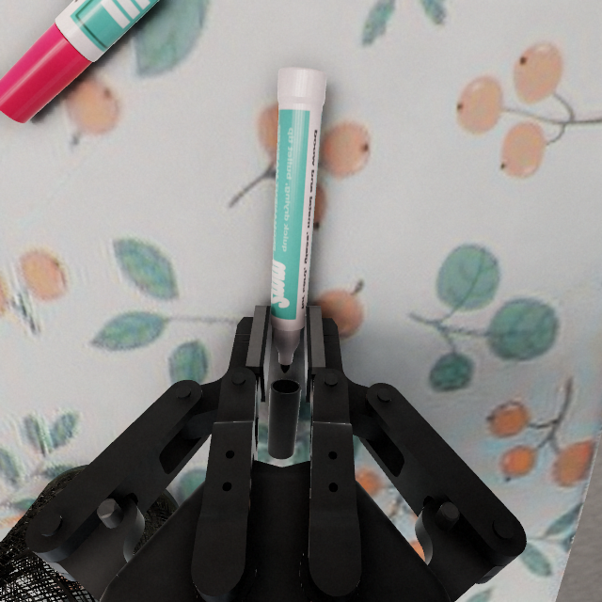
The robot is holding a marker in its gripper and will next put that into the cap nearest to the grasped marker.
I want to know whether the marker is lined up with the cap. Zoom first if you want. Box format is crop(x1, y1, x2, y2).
crop(250, 300, 370, 420)
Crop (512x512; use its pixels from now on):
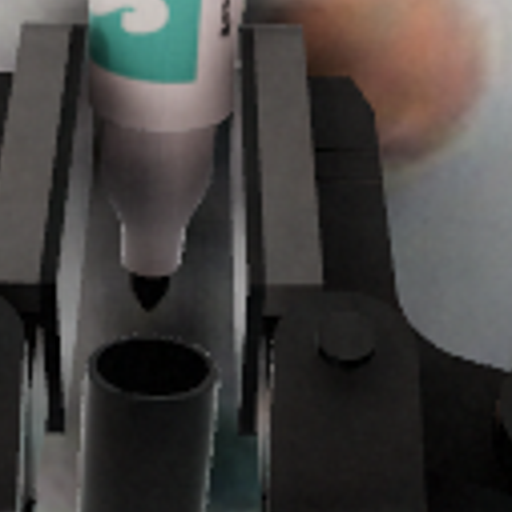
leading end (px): (148, 307)
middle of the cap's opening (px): (152, 366)
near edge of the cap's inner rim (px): (150, 395)
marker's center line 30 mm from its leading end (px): (162, 68)
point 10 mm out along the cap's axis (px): (158, 287)
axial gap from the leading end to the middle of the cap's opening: 6 mm
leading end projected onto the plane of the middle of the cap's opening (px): (144, 356)

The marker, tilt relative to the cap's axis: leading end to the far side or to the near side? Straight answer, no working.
far side

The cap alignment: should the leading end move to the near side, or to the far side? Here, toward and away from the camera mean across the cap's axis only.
near side

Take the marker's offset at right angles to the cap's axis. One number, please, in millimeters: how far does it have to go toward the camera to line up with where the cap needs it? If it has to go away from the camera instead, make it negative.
+2 mm

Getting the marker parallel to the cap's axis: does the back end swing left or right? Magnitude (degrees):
right, 1 degree
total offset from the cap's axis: 2 mm
